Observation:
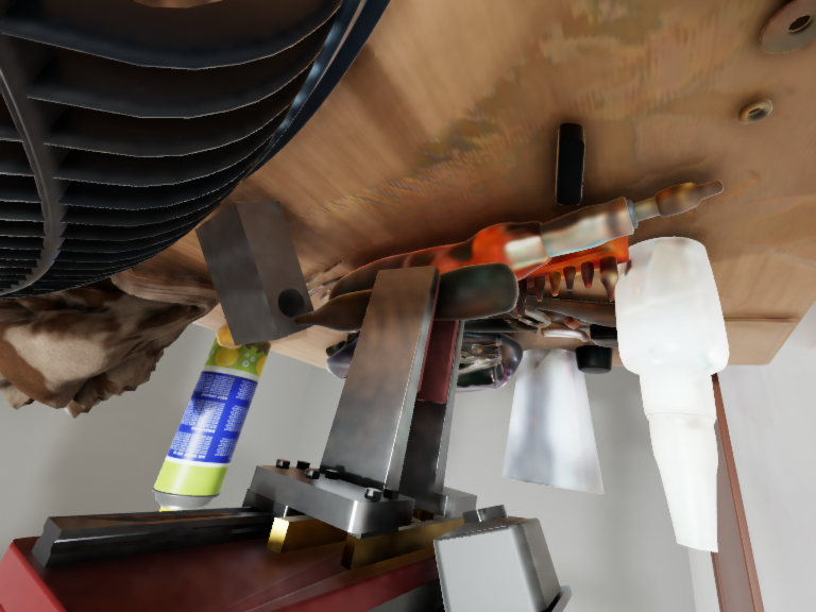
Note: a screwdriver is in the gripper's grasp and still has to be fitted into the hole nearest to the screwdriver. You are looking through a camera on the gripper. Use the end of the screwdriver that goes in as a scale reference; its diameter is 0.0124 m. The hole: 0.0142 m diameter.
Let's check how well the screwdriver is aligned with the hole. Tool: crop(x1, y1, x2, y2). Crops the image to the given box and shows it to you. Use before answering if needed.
crop(260, 270, 380, 390)
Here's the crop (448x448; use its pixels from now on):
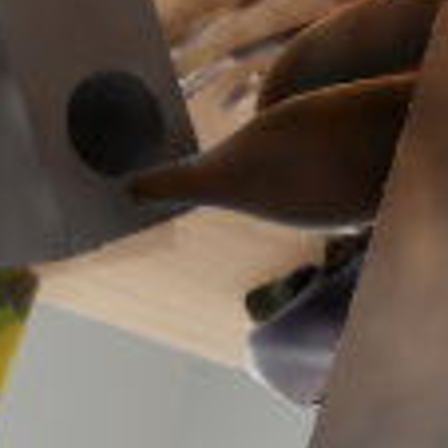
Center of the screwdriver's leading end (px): [135, 191]
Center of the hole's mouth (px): [117, 123]
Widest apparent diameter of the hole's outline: 111 px
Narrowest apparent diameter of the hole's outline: 96 px
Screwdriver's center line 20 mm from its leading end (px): [252, 172]
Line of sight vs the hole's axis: 33°
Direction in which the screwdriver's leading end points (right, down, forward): [-0.86, 0.14, 0.48]
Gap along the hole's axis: 0 mm
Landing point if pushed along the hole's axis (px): [134, 191]
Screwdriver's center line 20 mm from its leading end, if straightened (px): [230, 173]

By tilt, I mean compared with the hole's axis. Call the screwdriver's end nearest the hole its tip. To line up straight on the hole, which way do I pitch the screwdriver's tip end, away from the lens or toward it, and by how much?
Away from the lens, 10°
